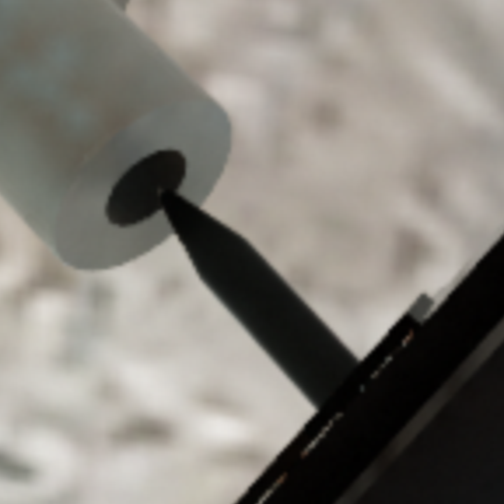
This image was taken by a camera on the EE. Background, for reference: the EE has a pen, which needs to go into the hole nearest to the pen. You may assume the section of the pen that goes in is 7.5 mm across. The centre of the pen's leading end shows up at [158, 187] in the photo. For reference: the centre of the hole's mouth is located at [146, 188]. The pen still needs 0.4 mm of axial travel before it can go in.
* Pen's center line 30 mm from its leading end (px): [307, 351]
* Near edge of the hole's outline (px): [128, 169]
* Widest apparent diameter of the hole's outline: 100 px
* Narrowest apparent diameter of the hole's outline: 51 px
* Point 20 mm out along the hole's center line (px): [250, 294]
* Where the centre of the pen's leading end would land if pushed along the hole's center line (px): [156, 186]
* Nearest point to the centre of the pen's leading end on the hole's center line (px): [148, 190]
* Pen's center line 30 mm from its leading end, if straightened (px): [316, 349]
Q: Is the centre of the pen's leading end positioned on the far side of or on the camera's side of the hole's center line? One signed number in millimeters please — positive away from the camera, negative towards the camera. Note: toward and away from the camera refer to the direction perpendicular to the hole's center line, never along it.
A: 1.2
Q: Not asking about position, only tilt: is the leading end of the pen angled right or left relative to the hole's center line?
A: Right
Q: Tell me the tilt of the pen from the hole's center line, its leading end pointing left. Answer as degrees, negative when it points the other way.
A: -2
